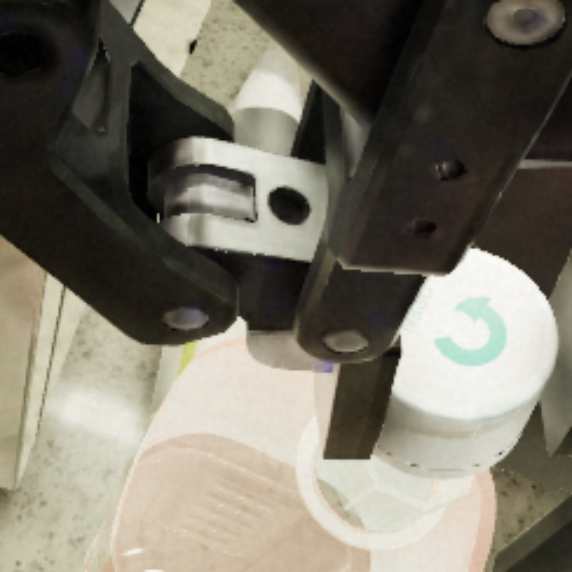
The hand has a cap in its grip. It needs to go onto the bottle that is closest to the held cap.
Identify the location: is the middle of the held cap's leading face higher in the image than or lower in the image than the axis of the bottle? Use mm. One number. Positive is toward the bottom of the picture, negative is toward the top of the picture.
-2.3

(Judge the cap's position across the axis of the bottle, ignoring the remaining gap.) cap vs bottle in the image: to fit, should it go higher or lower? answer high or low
low

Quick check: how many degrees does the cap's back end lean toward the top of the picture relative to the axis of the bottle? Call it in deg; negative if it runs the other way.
6

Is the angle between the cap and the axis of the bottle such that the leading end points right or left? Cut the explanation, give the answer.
right
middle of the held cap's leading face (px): [435, 393]
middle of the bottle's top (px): [421, 443]
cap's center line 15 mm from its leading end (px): [450, 352]
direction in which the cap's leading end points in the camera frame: [-0.02, 0.32, 0.95]
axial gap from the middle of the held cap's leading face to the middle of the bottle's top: 20.2 mm
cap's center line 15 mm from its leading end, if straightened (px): [474, 363]
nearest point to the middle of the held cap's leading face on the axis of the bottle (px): [467, 410]
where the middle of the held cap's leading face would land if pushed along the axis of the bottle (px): [391, 428]
